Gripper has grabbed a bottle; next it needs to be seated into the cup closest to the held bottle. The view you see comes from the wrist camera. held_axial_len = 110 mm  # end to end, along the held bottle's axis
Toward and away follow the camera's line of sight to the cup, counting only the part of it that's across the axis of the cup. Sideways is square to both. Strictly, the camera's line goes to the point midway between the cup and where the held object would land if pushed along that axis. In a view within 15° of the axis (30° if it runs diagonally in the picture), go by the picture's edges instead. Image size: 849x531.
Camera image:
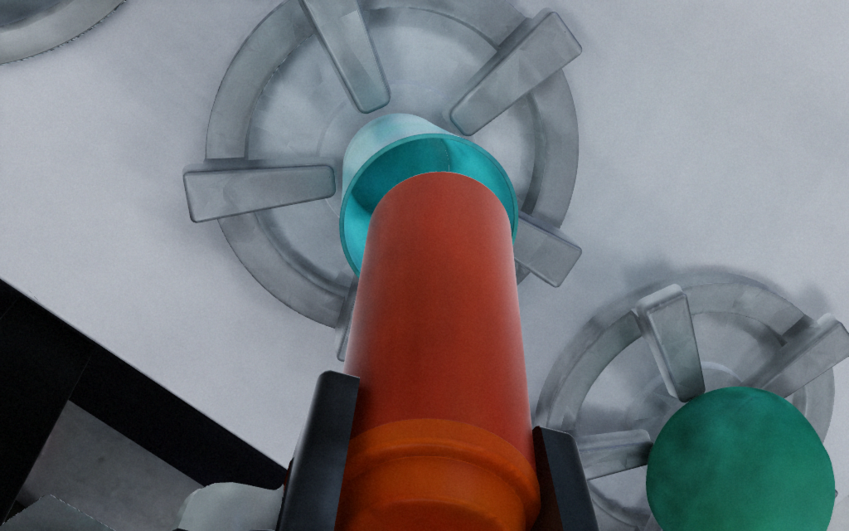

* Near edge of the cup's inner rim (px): (387, 150)
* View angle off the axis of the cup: 19 degrees
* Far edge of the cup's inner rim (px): (470, 292)
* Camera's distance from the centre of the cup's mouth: 20.8 cm

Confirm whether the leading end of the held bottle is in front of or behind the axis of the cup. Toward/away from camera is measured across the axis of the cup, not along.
In front

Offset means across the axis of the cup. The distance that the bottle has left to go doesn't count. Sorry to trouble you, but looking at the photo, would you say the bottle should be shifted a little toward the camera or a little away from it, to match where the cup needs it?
away
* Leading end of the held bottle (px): (439, 234)
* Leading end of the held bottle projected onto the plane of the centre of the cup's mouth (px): (428, 216)
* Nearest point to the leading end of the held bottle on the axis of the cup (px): (441, 242)
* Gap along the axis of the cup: 16.2 mm

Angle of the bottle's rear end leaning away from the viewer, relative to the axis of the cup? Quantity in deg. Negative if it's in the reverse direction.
+5

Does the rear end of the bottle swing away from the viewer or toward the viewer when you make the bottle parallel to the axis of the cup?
Toward
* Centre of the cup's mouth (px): (430, 224)
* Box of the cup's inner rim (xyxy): [344, 138, 514, 303]
